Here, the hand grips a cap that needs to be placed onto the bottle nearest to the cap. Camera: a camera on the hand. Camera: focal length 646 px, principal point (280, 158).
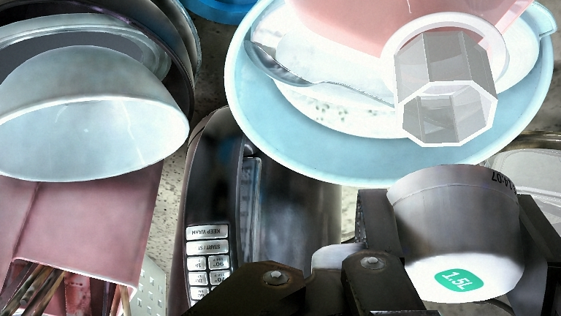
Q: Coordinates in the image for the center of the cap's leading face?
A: (449, 197)
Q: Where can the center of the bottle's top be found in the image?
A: (445, 115)
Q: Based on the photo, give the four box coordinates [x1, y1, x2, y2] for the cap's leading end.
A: [385, 163, 516, 226]
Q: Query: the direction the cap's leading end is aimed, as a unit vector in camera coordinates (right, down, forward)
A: [0.05, -0.83, 0.55]
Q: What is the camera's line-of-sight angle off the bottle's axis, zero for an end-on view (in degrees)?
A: 48°
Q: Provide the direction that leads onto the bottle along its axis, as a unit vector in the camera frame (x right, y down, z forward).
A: [0.05, -0.77, 0.64]
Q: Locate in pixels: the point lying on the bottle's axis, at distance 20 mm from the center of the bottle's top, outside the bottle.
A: (455, 179)
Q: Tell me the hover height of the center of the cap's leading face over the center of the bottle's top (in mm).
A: 16.8 mm
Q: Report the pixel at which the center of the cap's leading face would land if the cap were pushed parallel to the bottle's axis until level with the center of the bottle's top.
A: (441, 146)
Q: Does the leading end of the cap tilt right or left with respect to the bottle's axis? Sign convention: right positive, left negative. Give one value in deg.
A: 2
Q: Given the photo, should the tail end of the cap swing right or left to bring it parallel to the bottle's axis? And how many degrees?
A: Right, 2°
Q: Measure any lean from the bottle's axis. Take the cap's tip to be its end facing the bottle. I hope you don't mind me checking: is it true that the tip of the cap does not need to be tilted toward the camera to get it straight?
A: Yes
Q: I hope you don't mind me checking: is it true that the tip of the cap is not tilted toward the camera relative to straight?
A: No
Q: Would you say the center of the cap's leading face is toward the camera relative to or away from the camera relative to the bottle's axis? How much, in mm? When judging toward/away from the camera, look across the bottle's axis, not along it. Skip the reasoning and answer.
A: Away, 11.4 mm
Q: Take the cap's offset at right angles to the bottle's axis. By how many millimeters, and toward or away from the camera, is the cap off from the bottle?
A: 11.4 mm away from the camera.
